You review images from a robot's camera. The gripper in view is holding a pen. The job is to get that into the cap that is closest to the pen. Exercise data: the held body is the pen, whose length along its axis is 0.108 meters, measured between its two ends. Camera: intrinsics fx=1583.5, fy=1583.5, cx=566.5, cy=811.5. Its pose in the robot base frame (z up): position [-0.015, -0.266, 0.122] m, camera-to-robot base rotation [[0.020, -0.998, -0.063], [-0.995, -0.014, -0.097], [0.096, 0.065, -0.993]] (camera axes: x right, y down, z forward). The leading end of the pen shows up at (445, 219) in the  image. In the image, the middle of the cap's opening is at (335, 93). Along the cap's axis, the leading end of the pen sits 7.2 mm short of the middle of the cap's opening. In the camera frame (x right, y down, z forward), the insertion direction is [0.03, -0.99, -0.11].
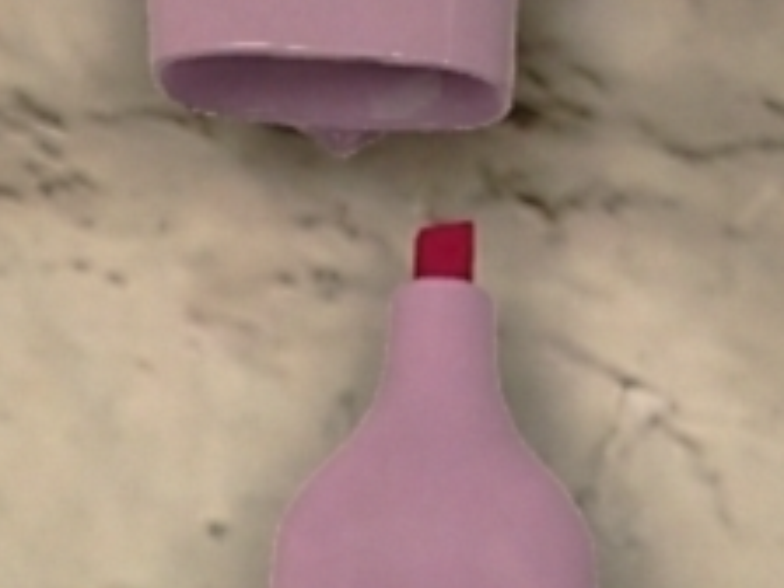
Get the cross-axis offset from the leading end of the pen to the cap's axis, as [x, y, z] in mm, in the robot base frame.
[-0.1, 7.5, 1.9]
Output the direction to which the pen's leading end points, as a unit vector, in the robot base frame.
[0.99, -0.01, -0.16]
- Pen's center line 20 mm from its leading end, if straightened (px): (440, 512)
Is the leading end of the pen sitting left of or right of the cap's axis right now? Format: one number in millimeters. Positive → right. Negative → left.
7.5
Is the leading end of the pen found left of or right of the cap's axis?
Right
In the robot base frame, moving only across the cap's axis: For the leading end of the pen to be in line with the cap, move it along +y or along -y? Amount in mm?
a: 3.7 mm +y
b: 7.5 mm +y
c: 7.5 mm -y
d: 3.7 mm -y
b
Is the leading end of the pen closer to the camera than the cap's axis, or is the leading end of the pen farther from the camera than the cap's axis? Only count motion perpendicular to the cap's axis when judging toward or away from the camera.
Farther
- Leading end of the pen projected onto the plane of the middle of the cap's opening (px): (447, 109)
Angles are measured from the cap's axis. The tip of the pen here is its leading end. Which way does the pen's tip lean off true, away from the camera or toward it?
Away
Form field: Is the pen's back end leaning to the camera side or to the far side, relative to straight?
The back end leans 12° to the camera side.
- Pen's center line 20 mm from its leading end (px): (438, 501)
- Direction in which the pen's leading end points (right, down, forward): [0.02, -1.00, 0.10]
